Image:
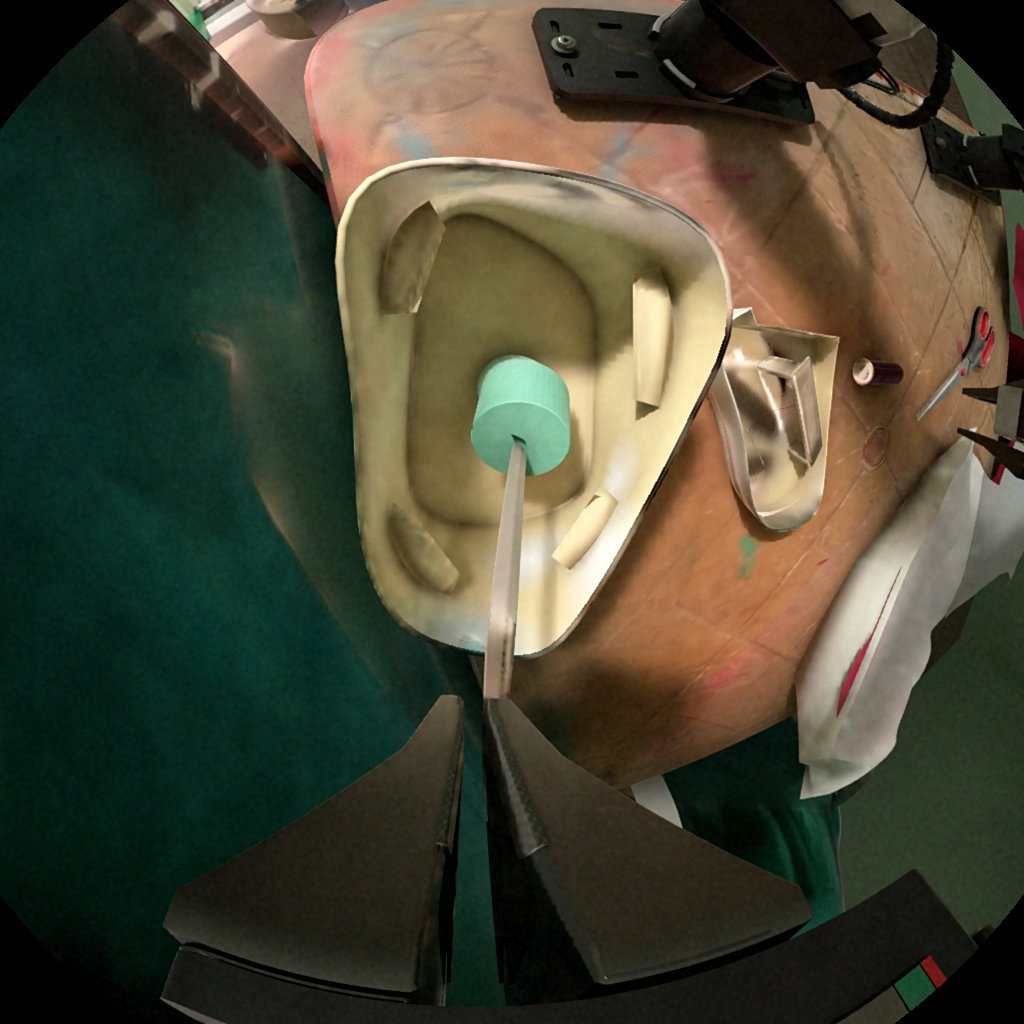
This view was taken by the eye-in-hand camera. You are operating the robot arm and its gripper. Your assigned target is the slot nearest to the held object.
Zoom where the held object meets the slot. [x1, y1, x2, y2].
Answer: [470, 430, 570, 530]
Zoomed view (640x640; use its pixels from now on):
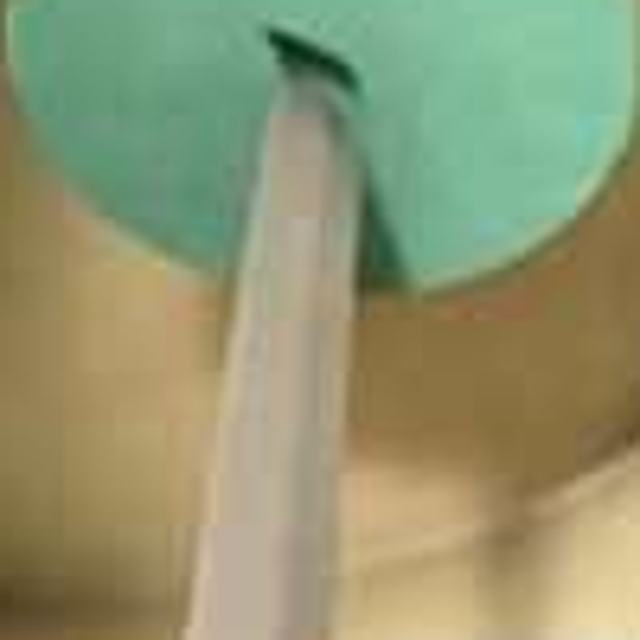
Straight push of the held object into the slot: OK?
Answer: No. Swing the held object's tail end 12° away from the viewer, pivoting on its leading end. Shift the held object 0.0019 m toward the viewer. Then push it straight in.
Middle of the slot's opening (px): x=322, y=76
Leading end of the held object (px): x=320, y=107
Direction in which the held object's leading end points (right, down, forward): [0.06, -0.62, 0.78]
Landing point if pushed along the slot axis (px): x=321, y=96
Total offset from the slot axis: 0.0019 m
